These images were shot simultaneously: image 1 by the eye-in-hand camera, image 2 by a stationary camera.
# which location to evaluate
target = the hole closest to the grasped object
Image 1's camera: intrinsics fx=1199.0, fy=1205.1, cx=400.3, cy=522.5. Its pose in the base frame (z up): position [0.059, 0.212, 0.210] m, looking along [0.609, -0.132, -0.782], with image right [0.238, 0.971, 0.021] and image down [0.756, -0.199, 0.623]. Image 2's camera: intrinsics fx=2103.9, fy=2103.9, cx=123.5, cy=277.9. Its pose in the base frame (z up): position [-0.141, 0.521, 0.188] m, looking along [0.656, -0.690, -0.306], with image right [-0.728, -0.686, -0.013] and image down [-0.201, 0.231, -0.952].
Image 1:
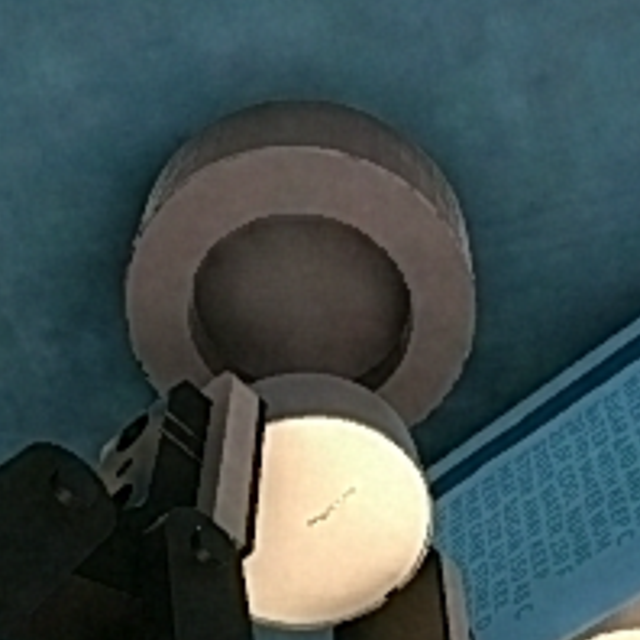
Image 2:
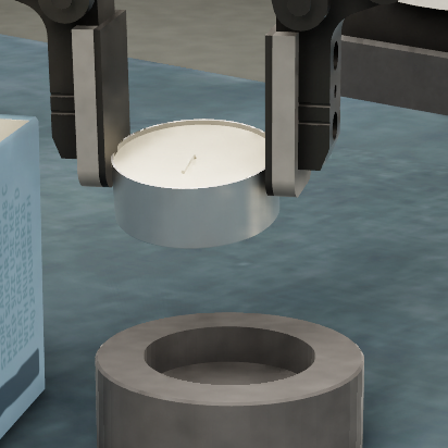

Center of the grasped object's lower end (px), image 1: [301, 479]
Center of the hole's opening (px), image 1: [300, 319]
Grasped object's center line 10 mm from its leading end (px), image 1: [307, 511]
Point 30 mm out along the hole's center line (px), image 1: [292, 413]
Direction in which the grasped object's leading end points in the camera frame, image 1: [-0.16, -0.52, 0.84]
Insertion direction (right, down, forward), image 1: [-0.02, -0.62, 0.78]
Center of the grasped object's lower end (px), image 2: [197, 212]
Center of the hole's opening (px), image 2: [229, 354]
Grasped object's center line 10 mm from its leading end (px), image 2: [195, 172]
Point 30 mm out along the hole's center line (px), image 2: [229, 230]
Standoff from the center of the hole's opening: 31.7 mm
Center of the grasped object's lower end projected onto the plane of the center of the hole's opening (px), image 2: [197, 341]
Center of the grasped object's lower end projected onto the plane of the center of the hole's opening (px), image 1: [309, 375]
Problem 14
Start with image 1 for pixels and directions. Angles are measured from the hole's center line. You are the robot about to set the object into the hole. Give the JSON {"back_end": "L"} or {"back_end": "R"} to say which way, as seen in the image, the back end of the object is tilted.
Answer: {"back_end": "R"}
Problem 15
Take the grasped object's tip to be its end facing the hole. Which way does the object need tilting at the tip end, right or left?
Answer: Right
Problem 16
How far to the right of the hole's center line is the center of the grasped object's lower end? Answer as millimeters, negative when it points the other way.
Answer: 2.3
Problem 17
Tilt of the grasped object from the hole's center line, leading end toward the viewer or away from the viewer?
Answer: Away
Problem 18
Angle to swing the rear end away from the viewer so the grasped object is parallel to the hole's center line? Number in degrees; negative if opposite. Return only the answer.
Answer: 8
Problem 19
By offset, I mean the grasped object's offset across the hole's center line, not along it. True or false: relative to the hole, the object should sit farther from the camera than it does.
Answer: False
